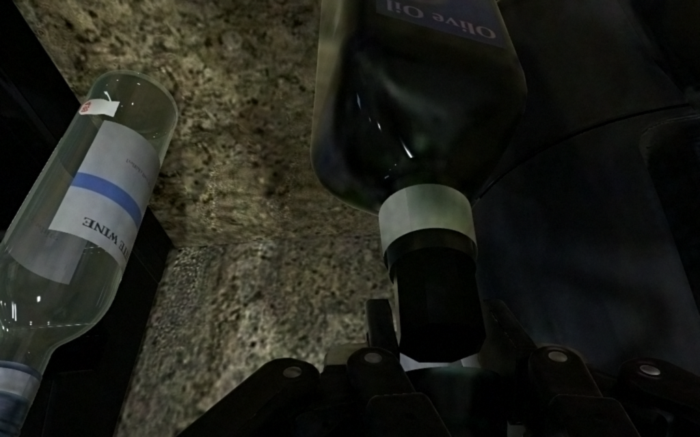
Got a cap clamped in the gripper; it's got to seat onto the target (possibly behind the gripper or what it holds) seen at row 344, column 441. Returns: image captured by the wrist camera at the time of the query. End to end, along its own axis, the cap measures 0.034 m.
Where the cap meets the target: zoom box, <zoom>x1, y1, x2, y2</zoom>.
<zoom>360, 287, 510, 437</zoom>
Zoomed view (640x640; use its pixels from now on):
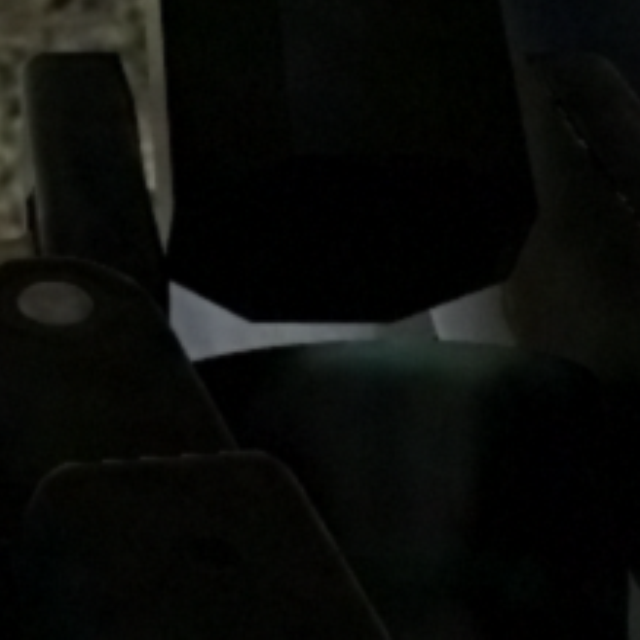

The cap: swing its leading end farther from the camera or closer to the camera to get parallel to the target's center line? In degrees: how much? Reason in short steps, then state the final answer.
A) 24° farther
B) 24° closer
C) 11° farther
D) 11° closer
If it were straight, the cap would be seen about 67° from end-on
It's seen about 78° from end-on
Its back end leans 78 - 67 = 11° farther from the camera, so its leading end points closer to the camera
Final answer: C

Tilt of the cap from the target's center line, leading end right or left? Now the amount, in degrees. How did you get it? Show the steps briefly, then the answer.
Leading end at (359, 396)
10 mm back along its center line: (373, 555)
If it were straight, that would be at (377, 547)
The difference has a component of 5.2 px left
At about 15.89 px/mm, that's 5.2 / 15.89 = 0.3 mm
Its back end leans asin(0.3 / 10) = 2° that way, so its leading end points right
Final answer: Right, 2°

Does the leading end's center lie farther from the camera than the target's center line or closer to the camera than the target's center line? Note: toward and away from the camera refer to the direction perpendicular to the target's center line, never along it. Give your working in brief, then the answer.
Leading end at (359, 396), target at (346, 244)
Gap along the axis ≈ 8.7 mm
Pushed straight on, it lands at (344, 275)
Its miss has a component of 31.3 px farther from the camera
Scale that way ≈ 6.77 px/mm
Offset = 31.3 / 6.77 = 4.6 mm
Final answer: Farther
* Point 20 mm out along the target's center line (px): (383, 540)
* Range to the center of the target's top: 15.4 cm
